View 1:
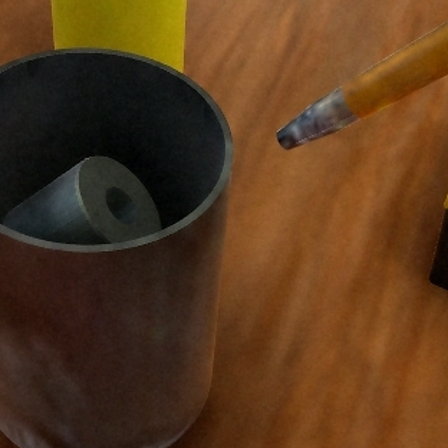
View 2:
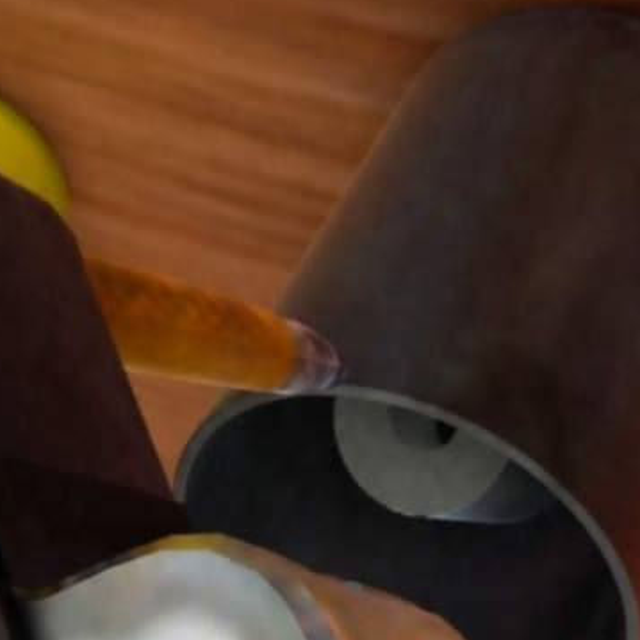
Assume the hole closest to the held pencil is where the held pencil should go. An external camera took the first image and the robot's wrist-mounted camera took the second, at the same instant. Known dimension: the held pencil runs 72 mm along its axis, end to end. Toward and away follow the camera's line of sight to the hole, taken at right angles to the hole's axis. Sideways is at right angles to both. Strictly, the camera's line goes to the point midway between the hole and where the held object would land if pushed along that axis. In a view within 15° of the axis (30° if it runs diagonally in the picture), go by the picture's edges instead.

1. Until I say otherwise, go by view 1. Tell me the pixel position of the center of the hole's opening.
(121, 205)

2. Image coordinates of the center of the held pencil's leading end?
(283, 140)

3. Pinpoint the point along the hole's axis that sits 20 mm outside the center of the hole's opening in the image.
(213, 146)

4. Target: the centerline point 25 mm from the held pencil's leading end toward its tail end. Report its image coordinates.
(426, 60)

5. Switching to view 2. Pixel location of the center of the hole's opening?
(423, 414)

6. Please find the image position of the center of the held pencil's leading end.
(328, 367)

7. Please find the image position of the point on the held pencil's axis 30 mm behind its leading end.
(148, 324)

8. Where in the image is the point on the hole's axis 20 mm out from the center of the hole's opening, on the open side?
(326, 395)

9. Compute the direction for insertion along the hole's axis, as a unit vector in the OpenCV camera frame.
[0.53, 0.18, 0.83]

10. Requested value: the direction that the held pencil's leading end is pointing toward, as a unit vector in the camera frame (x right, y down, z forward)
[0.47, 0.18, 0.87]

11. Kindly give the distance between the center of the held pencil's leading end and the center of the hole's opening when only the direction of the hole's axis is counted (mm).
32 mm

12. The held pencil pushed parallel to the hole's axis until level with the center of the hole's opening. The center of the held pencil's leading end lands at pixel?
(488, 401)

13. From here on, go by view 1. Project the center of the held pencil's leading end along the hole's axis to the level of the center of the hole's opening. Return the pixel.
(127, 239)

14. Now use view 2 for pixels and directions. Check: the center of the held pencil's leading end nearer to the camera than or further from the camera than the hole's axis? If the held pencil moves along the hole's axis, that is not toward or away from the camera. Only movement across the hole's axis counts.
nearer

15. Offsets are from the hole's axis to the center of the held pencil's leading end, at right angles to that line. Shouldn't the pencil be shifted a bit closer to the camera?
No

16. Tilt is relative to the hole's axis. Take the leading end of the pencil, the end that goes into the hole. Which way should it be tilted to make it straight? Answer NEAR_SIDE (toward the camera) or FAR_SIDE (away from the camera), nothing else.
NEAR_SIDE

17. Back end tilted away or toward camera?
toward

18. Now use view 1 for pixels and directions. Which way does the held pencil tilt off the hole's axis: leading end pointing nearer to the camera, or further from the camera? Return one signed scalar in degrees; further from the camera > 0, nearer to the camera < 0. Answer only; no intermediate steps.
+3

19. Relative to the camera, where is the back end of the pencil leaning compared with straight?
Toward the camera
